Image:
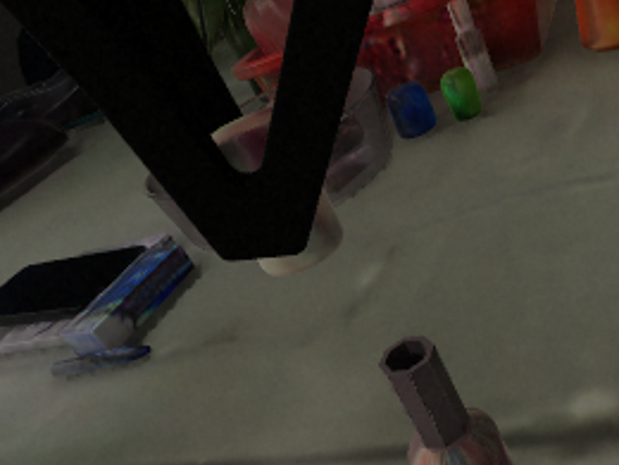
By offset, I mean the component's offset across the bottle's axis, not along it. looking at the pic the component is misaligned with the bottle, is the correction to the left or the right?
to the right
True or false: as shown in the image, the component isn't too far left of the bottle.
False
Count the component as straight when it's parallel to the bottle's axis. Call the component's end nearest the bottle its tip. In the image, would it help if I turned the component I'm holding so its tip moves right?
Yes
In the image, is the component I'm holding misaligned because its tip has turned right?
No
